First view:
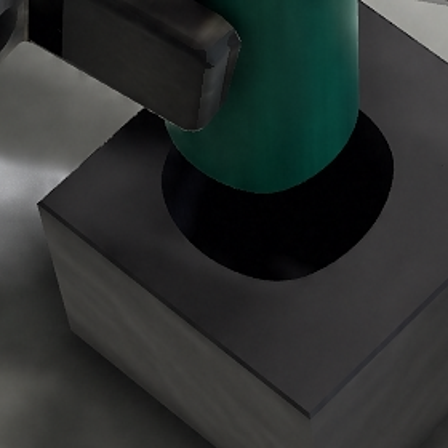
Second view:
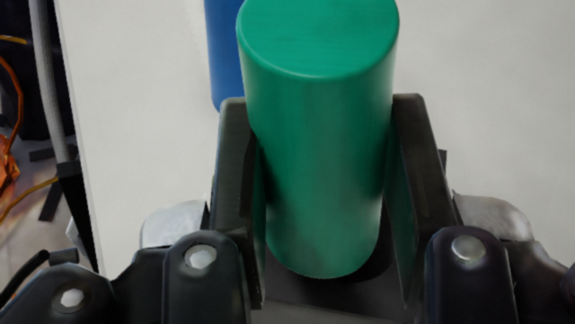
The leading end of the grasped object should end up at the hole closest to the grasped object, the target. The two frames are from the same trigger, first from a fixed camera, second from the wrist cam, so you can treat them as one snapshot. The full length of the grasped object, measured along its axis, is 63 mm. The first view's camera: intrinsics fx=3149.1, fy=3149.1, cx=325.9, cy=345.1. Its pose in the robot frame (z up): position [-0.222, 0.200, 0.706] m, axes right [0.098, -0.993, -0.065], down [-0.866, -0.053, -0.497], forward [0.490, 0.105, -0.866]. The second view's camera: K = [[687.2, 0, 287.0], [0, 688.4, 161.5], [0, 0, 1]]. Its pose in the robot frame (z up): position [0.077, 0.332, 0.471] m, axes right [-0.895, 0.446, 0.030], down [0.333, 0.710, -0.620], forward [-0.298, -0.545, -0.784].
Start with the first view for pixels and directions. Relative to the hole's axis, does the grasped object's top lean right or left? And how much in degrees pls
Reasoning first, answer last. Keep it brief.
Bottom at (261, 116)
20 mm back along its center line: (256, 27)
If it were straight, that would be at (249, 34)
The difference has a component of 8.2 px right
At about 7.28 px/mm, that's 8.2 / 7.28 = 1.1 mm
Its top leans asin(1.1 / 20) = 3° that way, so its bottom points left
Answer: 3° right
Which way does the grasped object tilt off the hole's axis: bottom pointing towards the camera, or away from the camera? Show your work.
Bottom at (261, 116)
20 mm back along its center line: (256, 27)
If it were straight, that would be at (249, 34)
The difference has a component of 6.8 px away from the camera
At about 5.93 px/mm, that's 6.8 / 5.93 = 1.1 mm
Its top leans asin(1.1 / 20) = 3° that way, so its bottom points towards the camera
Answer: towards
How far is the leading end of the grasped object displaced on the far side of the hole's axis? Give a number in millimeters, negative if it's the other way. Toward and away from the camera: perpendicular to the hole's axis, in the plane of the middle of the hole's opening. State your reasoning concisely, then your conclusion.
The first view: bottom at (261, 116), hole at (277, 180)
The second view: bottom at (322, 227), hole at (340, 223)
Let g be the gap along the axis, d the offset away from the first view's camera, and s the offset to the right in the first view
s ≈ -1.0 mm
In the first view it looks 9.3 mm out along the axis: 0.55 g + 0.84 d = 9.3
In the second view it looks -1.8 mm out along the axis: 0.56 g - 0.64 d + 0.53 s = -1.8
Solving: g = 5.9 mm, d = 7.2 mm
Answer: 7.2
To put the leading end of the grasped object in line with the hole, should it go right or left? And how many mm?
1.0 mm right
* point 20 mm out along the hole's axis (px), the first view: (266, 101)
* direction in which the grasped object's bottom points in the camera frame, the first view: [0.02, 0.55, 0.83]
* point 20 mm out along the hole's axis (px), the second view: (348, 174)
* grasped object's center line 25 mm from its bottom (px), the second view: (321, 161)
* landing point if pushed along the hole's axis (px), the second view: (320, 241)
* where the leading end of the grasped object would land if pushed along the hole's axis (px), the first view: (265, 139)
